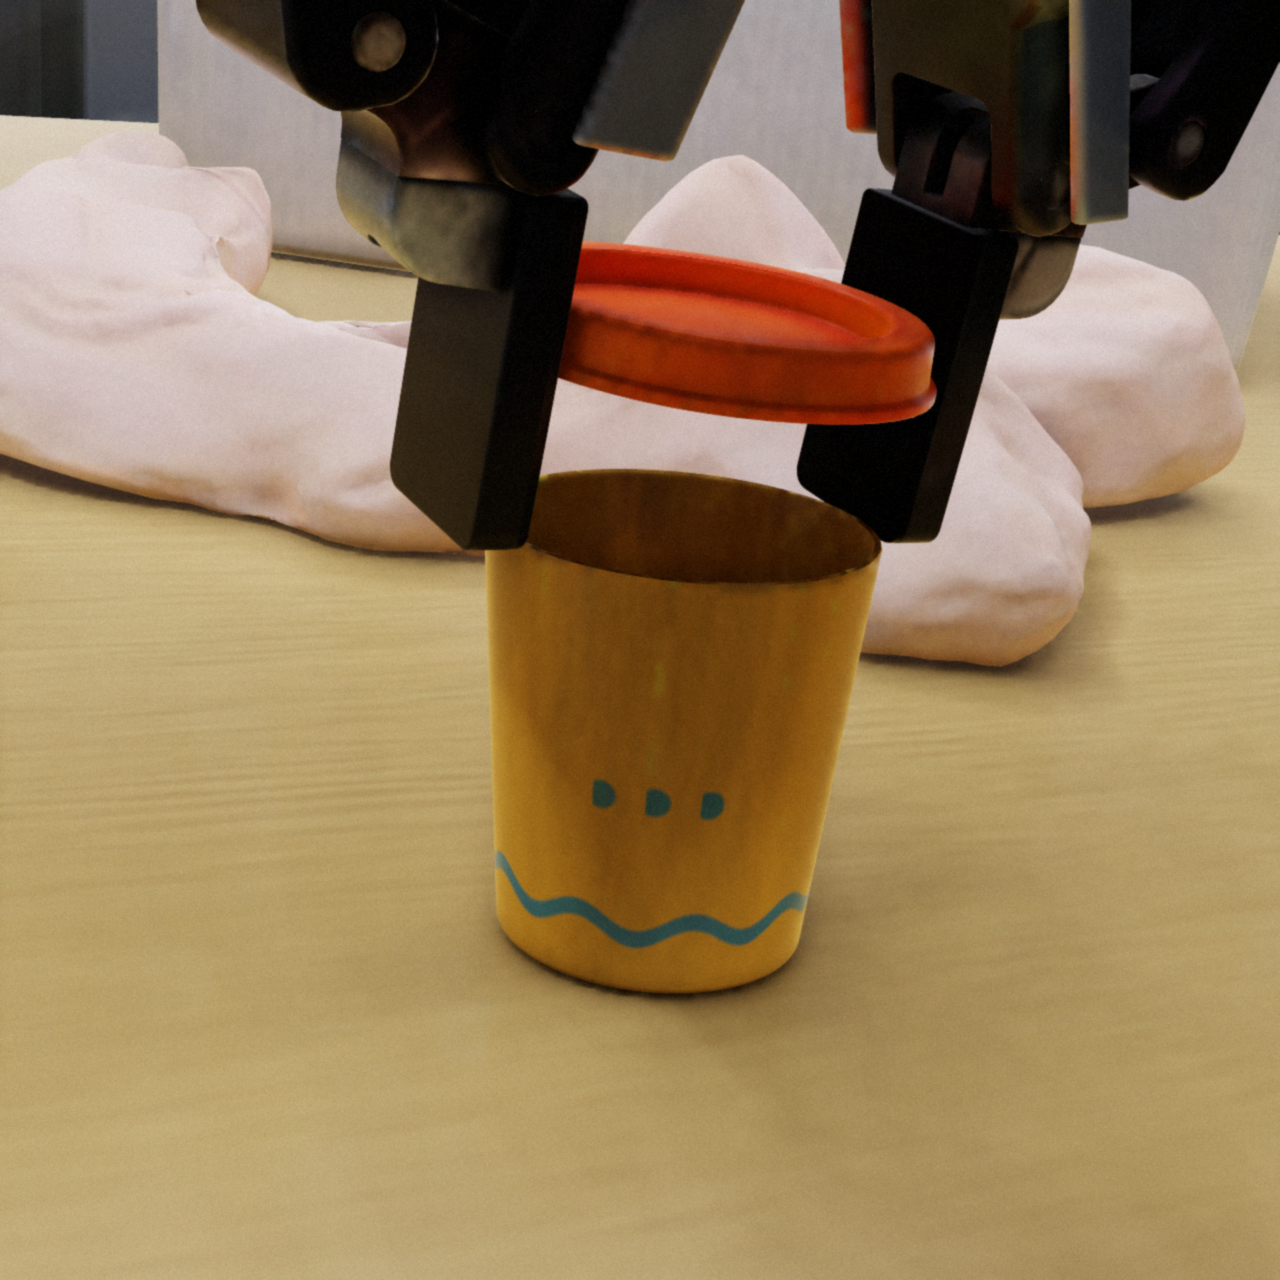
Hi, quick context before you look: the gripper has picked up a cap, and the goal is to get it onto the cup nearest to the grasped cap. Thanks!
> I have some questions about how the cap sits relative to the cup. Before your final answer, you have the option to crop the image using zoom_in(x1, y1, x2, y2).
zoom_in(370, 290, 1100, 1020)
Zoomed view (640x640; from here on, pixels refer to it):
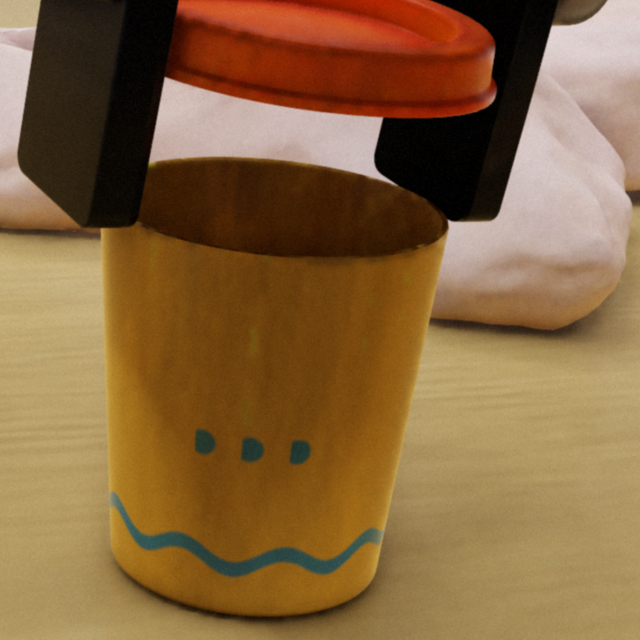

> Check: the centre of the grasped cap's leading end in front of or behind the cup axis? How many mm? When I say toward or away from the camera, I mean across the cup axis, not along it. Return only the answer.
0 mm

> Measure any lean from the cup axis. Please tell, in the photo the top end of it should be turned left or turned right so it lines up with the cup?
left

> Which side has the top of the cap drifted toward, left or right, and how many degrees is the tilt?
Right, 3°

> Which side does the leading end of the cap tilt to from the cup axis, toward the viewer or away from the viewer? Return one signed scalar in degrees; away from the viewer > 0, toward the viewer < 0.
1

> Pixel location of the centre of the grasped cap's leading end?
(289, 60)

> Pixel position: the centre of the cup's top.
(275, 203)

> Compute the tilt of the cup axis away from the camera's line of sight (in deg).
73

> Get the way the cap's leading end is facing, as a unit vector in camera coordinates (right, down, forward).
[-0.15, 0.92, 0.37]

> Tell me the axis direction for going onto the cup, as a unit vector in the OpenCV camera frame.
[-0.10, 0.93, 0.34]

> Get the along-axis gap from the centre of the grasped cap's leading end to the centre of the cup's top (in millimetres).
19

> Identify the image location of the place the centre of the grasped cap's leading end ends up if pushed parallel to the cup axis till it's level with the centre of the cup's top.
(274, 202)

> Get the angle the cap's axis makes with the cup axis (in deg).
3

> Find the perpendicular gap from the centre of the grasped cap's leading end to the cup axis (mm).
0
